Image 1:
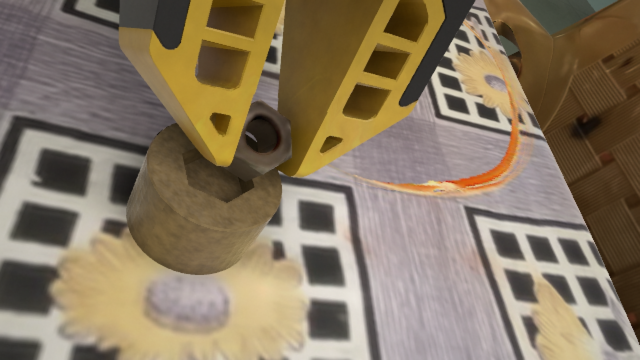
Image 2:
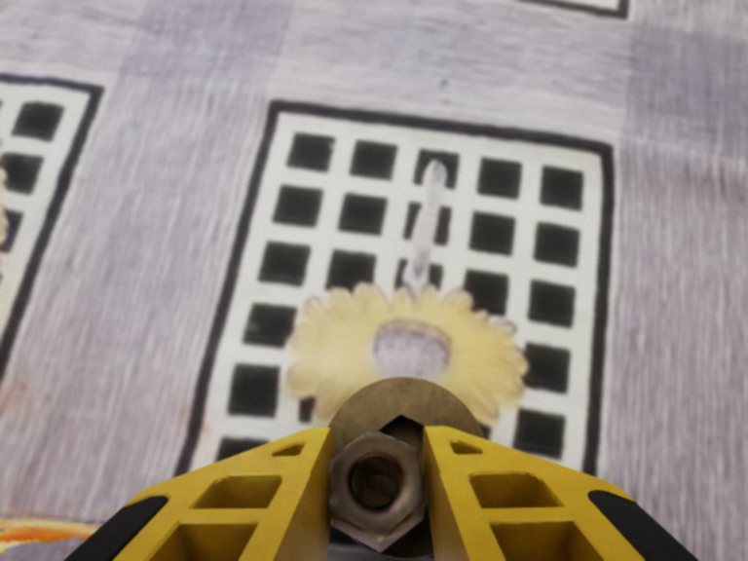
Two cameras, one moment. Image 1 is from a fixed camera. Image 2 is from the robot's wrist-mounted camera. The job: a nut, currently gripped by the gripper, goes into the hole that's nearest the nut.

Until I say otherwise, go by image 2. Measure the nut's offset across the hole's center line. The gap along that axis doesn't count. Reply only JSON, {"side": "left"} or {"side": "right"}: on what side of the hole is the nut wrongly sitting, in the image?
{"side": "left"}
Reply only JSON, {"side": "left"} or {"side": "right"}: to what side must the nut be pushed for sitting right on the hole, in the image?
{"side": "right"}
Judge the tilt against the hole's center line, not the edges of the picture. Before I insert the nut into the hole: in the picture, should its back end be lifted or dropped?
Dropped
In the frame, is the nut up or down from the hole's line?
It's down from the line in the frame.
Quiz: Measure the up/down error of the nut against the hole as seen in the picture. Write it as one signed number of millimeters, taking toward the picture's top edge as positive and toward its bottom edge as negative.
-5.9 mm
